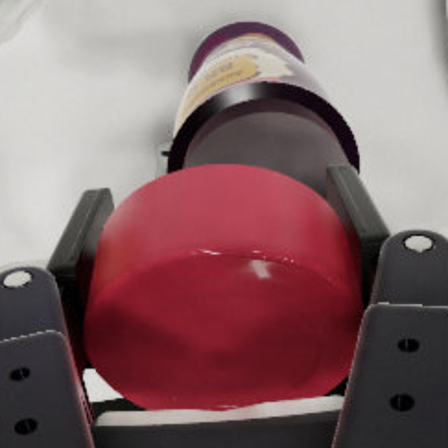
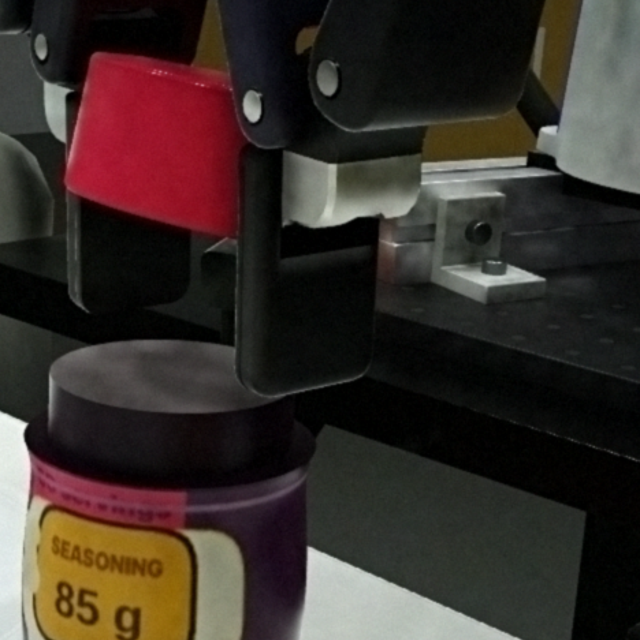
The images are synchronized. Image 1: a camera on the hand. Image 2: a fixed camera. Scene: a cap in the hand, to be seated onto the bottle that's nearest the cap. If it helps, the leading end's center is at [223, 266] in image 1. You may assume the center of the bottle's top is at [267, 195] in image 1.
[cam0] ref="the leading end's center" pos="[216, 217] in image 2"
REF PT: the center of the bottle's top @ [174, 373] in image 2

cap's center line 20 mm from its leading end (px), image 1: [225, 346]
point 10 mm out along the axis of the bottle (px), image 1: [271, 215]
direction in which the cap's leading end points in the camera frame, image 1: [-0.02, -0.55, 0.83]
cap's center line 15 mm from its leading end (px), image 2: [236, 126]
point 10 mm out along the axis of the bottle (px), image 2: [176, 317]
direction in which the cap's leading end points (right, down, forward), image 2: [-0.23, 0.96, 0.18]
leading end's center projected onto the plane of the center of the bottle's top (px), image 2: [207, 391]
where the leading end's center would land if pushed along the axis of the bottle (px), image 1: [222, 199]
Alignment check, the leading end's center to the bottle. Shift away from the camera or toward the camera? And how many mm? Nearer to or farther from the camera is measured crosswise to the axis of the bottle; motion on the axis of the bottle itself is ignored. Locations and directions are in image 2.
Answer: away, 9.4 mm
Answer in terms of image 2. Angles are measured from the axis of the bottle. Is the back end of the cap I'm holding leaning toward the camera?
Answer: No.
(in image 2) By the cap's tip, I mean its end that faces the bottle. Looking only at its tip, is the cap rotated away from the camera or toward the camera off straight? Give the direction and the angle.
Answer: Toward the camera, 6°
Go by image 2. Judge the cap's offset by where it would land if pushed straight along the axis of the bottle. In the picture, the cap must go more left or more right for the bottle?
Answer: More left
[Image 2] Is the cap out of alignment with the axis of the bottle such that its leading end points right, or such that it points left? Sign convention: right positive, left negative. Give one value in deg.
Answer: -10
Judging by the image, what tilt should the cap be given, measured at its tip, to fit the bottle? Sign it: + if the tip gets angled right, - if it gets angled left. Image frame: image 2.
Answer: 10°
